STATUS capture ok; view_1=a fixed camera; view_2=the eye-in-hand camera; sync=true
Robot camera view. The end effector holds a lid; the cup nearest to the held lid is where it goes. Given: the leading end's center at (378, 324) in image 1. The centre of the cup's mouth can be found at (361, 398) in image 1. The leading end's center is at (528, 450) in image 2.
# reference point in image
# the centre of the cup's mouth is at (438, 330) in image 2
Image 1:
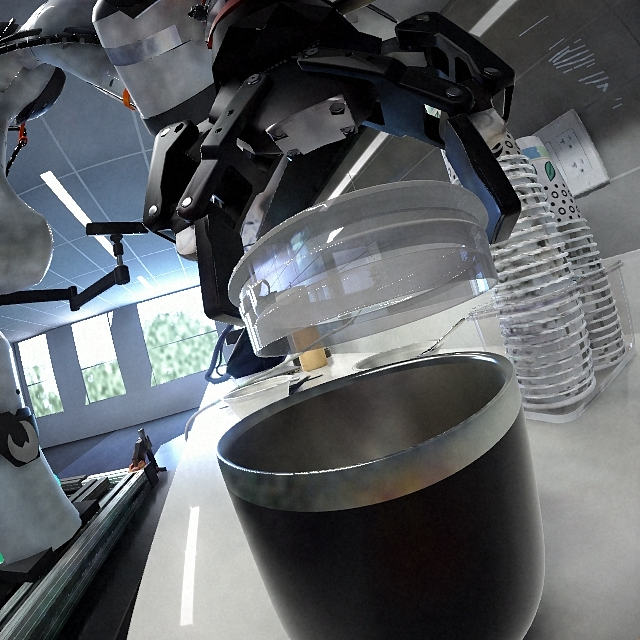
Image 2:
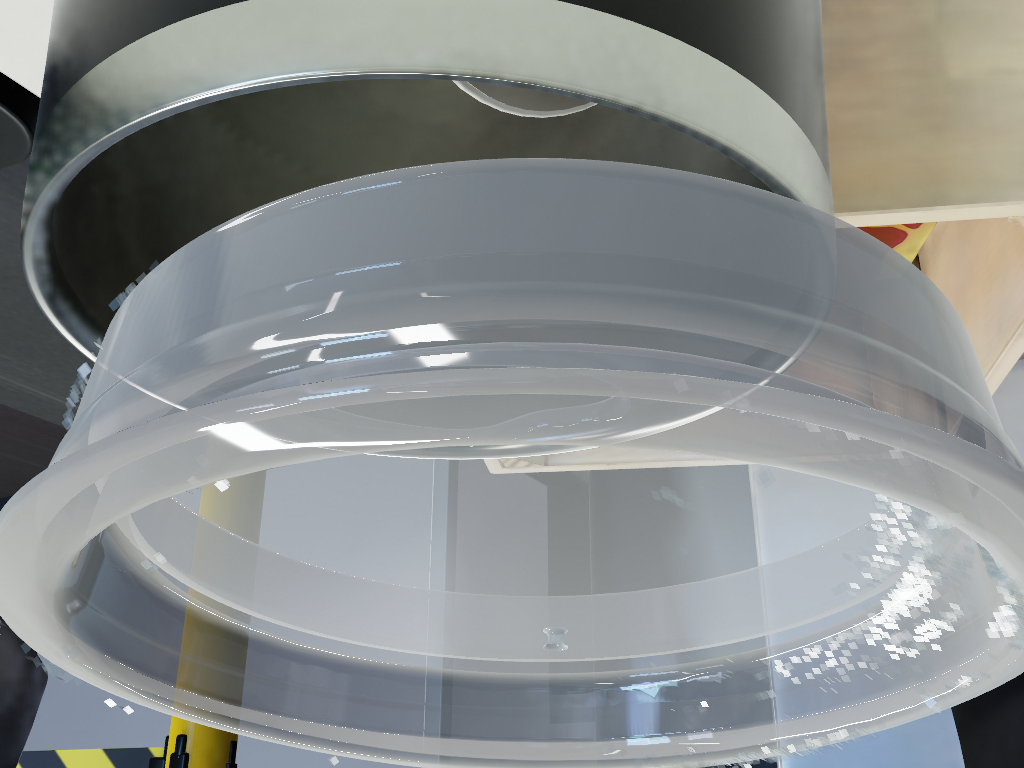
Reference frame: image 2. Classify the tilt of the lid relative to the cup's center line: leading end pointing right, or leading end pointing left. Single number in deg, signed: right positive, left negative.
1
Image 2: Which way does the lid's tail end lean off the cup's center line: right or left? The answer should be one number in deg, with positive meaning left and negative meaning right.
1
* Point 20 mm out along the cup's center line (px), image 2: (430, 520)
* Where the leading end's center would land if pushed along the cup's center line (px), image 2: (528, 279)
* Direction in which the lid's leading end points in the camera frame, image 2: [0.01, -0.85, 0.53]
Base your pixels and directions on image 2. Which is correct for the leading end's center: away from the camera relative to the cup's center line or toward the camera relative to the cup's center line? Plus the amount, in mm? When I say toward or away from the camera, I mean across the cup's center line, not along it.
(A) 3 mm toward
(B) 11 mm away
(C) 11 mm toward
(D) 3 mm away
C
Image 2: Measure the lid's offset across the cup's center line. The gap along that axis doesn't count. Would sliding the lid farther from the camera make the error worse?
No
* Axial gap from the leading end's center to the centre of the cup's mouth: 17 mm
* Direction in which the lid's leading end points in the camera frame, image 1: [0.26, 0.95, -0.16]
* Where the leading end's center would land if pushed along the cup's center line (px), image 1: (393, 380)
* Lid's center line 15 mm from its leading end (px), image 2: (527, 620)
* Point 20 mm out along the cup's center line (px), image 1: (339, 324)
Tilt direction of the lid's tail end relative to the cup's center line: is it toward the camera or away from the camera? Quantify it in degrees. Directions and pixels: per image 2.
8 degrees toward
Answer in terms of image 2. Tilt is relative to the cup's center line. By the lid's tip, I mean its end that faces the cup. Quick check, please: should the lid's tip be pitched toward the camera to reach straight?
Yes
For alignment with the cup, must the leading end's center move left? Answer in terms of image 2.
Yes
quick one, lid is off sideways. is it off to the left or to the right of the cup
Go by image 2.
to the right
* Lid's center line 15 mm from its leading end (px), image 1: (362, 275)
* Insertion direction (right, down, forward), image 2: [0.00, -0.92, 0.40]
